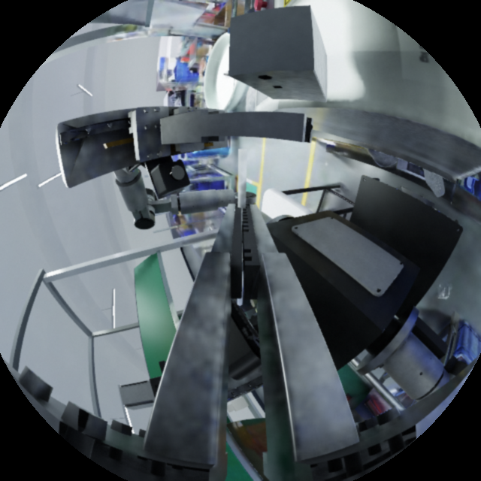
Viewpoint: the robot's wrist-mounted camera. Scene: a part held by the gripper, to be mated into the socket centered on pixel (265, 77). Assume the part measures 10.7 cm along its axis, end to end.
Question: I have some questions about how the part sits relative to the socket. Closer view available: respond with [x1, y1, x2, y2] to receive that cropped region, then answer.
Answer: [130, 30, 340, 240]
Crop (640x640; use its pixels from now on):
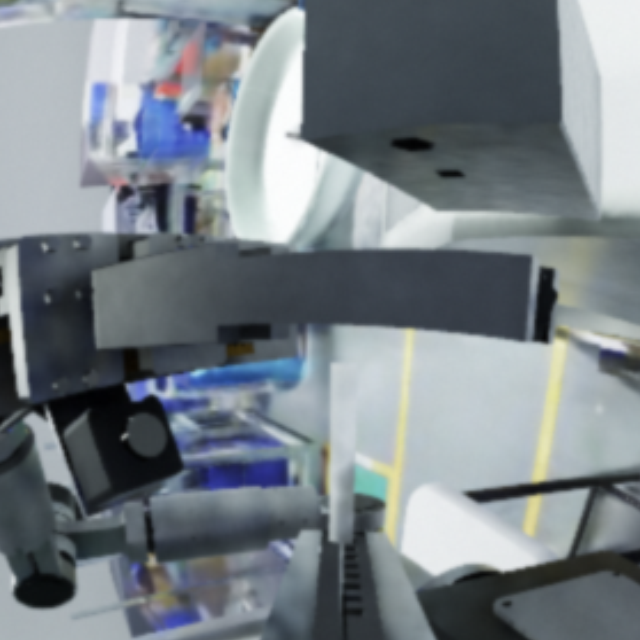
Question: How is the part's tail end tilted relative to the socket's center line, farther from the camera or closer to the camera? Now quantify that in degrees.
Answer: farther, 2 degrees
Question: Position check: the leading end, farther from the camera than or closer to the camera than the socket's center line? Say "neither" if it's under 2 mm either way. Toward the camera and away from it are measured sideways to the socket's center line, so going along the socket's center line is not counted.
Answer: neither
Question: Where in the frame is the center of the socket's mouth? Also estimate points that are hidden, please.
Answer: (412, 144)
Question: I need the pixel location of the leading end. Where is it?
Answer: (344, 363)
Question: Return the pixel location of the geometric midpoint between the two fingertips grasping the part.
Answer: (342, 567)
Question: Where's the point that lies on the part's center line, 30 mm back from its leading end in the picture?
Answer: (340, 547)
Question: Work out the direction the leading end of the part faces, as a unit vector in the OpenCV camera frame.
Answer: [0.01, -0.83, -0.56]
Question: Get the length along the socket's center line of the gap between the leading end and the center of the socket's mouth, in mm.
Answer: 35 mm
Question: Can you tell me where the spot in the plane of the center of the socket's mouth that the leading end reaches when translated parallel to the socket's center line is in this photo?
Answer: (349, 140)
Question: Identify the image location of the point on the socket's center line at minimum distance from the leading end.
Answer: (405, 365)
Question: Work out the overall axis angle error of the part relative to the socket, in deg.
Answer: 2 degrees
